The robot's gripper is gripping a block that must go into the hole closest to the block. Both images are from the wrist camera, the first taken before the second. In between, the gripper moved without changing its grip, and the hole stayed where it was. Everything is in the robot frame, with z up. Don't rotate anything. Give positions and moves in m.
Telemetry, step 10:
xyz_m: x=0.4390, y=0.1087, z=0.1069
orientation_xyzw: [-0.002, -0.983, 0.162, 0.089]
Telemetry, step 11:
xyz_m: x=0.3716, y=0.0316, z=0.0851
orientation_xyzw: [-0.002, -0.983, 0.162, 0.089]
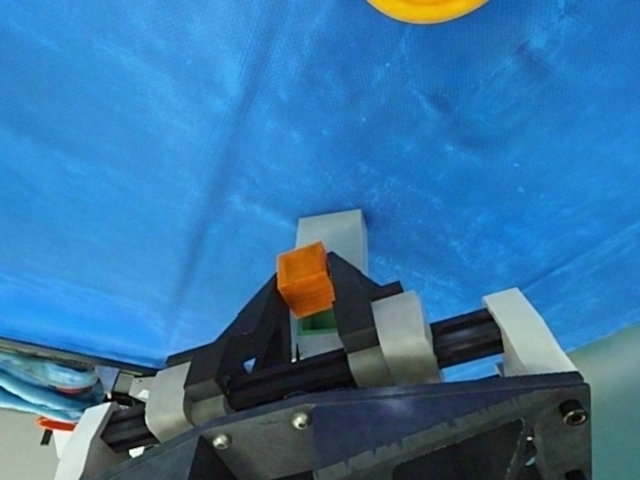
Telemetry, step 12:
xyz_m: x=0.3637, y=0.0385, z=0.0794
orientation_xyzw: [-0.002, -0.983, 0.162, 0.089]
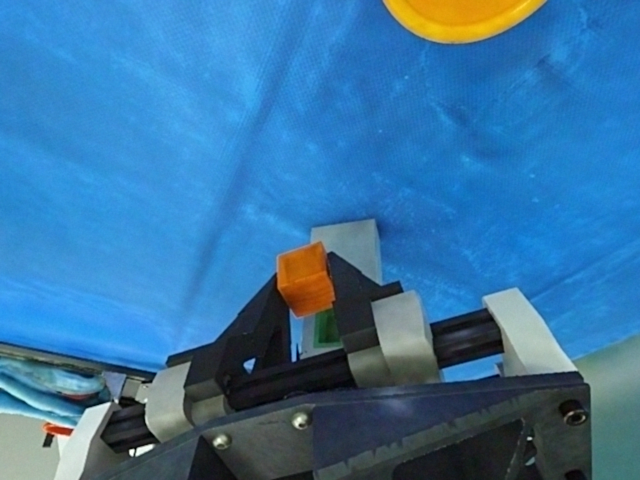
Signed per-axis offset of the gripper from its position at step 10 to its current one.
x=-0.0753, y=-0.0702, z=-0.0275
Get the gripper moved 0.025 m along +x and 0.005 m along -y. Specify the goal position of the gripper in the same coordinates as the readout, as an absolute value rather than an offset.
x=0.3887, y=0.0335, z=0.0794
